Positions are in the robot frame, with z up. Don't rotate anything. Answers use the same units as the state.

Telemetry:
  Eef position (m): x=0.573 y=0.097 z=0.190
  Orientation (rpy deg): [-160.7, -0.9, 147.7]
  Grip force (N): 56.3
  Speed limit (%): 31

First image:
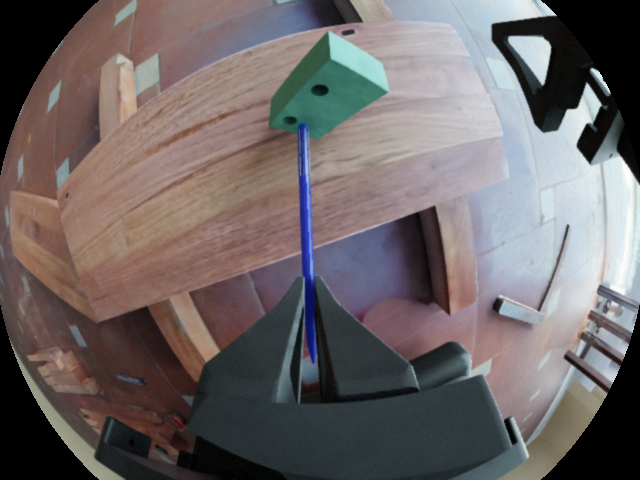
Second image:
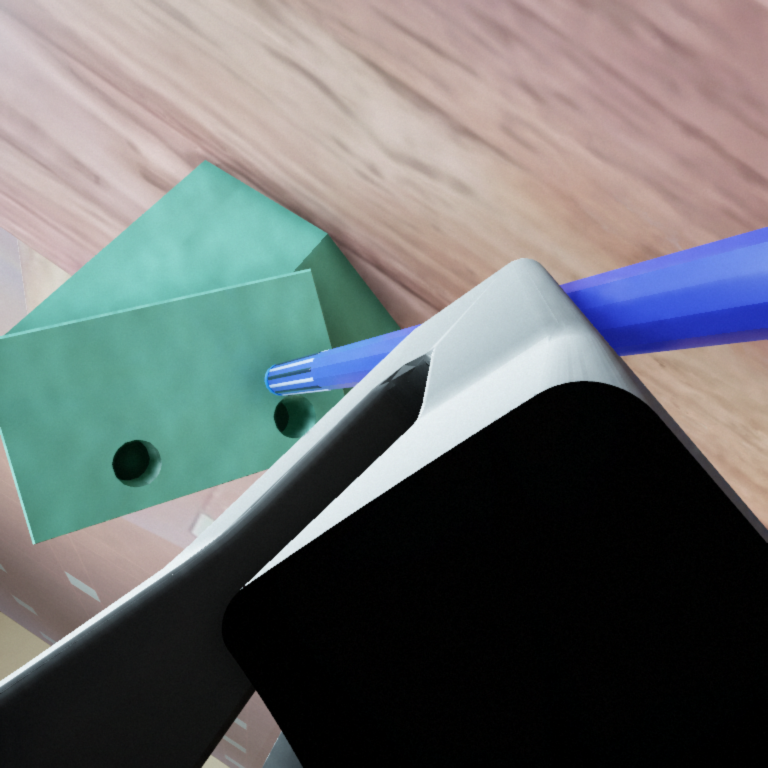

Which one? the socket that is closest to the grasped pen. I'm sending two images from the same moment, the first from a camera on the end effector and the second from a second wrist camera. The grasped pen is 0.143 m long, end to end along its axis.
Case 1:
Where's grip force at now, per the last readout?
56.3 N
